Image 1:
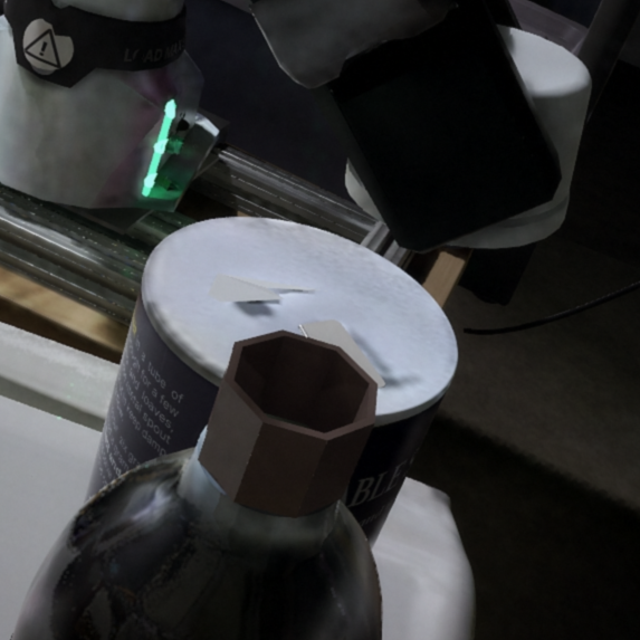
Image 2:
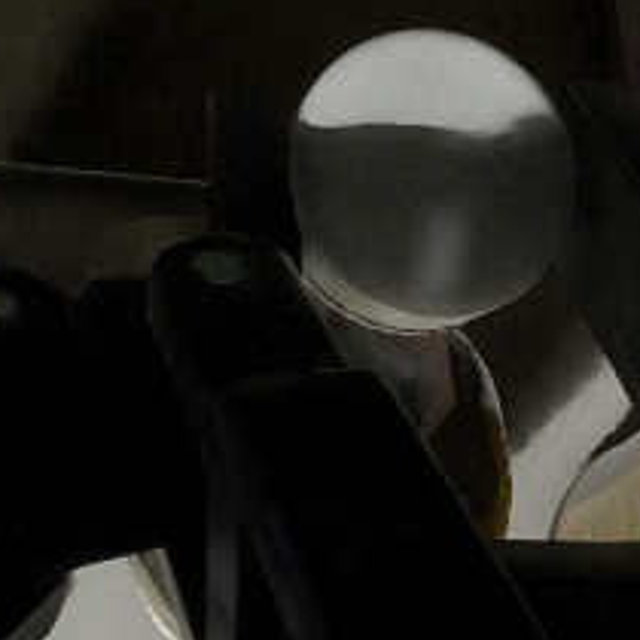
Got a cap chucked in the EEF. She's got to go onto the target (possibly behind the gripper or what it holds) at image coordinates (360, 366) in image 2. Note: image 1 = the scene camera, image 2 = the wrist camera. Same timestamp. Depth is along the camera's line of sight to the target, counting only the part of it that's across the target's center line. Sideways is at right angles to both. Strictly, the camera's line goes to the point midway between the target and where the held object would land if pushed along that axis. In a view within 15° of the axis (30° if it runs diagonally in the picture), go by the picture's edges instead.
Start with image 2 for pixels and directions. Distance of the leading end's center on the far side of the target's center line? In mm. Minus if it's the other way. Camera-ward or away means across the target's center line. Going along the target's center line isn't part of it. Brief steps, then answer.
Image 2: leading end at (404, 193), target at (360, 366)
Image 1: leading end at (455, 194), target at (304, 381)
Let g be the gap along the axis, d the offset away from image 2's camera, and s the offset to the right in image 2
s ≈ -4.8 mm
In image 2 it looks 19.0 mm out along the axis: 0.27 g + 0.96 d + 0.04 s = 19.0
In image 1 it looks 31.5 mm out along the axis: 0.8 g - 0.26 d - 0.54 s = 31.5
Solving: g = 39.1 mm, d = 9.0 mm
=> 9.0
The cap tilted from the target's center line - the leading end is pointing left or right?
left
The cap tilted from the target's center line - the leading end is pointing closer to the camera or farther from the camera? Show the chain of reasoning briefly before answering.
Leading end at (404, 193)
20 mm back along its center line: (438, 167)
If it were straight, that would be at (434, 129)
The difference has a component of 30.9 px closer to the camera
At about 8.89 px/mm, that's 30.9 / 8.89 = 3.5 mm
Its back end leans asin(3.5 / 20) = 10° that way, so its leading end points farther from the camera
=> farther
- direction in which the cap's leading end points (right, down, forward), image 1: [-0.15, 0.84, 0.51]
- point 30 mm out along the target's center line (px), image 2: (395, 305)
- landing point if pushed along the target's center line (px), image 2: (358, 289)
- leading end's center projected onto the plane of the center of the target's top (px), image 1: (366, 402)
